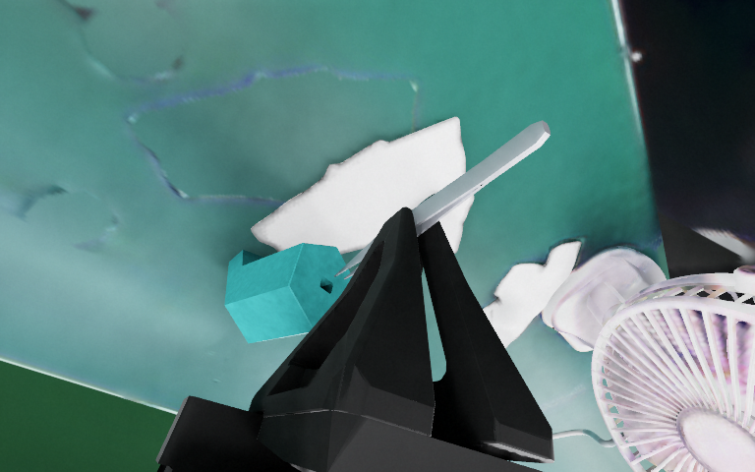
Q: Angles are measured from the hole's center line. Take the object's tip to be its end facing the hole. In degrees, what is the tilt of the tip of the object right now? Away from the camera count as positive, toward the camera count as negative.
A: +19°

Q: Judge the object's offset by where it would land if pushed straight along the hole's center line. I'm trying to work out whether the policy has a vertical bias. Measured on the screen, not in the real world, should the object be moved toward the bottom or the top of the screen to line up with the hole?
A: Bottom

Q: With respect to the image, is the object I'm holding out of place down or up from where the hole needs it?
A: up

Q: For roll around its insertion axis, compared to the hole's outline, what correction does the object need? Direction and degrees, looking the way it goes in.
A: Clockwise 10°

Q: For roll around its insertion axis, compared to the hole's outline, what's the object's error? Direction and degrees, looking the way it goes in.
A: Counterclockwise 10°

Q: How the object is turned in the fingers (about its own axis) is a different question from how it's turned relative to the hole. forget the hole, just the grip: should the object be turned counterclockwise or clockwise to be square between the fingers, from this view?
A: clockwise

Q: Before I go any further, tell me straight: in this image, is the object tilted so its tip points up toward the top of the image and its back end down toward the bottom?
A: No

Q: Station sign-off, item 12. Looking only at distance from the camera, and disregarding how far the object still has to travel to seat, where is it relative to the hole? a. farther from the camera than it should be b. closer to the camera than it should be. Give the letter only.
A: a

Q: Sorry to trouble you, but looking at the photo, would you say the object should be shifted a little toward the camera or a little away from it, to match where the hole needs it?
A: toward
